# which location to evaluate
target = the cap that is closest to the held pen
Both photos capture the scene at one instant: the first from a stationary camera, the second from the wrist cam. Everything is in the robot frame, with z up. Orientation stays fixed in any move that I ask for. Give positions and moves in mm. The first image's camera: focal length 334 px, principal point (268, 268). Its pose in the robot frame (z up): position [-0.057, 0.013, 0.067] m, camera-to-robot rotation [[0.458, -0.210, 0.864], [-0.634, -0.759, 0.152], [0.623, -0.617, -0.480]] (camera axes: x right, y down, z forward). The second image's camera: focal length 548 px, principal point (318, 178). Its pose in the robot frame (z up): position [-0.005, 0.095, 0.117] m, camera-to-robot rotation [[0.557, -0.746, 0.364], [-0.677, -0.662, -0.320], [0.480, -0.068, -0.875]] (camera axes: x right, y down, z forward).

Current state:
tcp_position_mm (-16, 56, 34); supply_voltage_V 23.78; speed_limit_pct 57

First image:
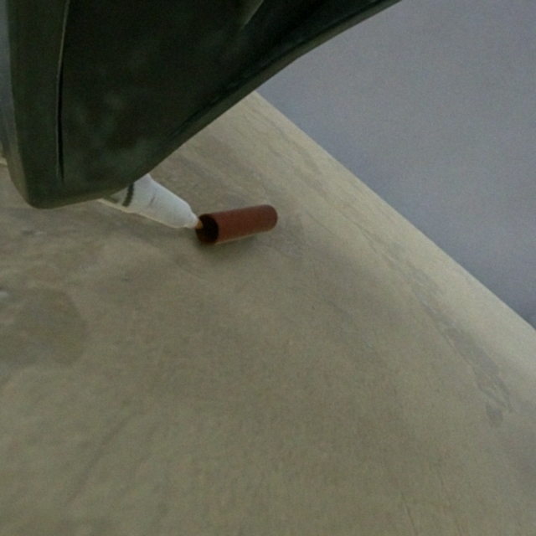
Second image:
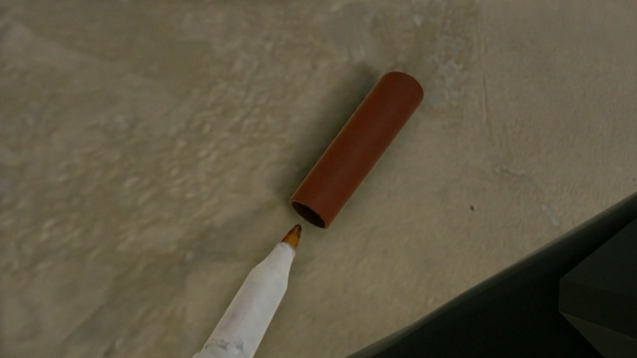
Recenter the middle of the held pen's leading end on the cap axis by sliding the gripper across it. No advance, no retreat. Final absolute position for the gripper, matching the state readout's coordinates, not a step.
(-16, 55, 32)
